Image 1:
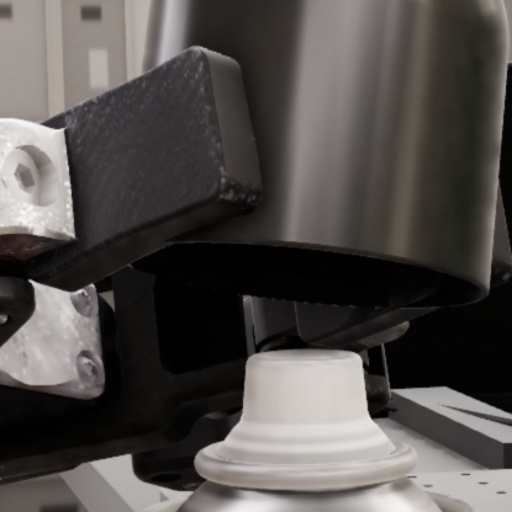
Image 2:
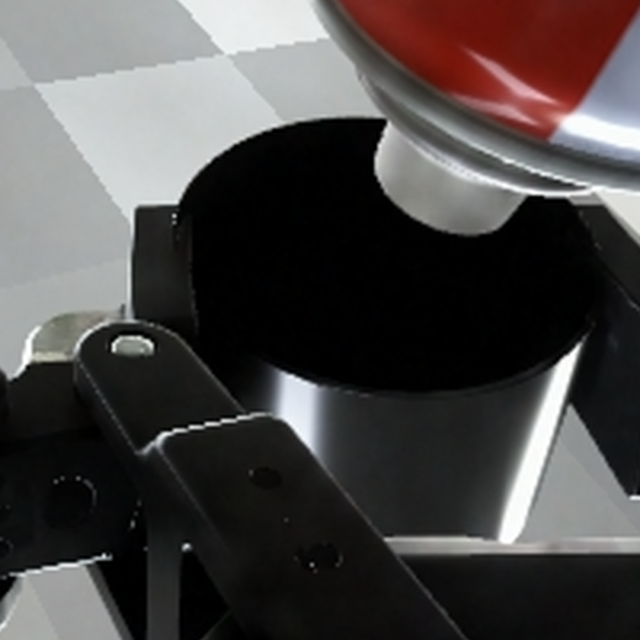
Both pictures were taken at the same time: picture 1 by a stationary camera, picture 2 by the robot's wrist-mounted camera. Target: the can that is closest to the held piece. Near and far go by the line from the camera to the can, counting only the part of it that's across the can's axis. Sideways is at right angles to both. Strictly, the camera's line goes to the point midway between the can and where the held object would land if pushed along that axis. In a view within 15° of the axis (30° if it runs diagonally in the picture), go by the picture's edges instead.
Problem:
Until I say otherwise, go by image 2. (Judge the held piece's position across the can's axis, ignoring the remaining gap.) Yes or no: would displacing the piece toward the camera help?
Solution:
Yes
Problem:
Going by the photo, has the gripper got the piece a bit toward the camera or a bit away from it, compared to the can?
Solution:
A bit away from the camera, 0.9 mm.
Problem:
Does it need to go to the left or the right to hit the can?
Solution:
right
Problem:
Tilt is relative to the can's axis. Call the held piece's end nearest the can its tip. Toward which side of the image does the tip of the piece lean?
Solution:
Left
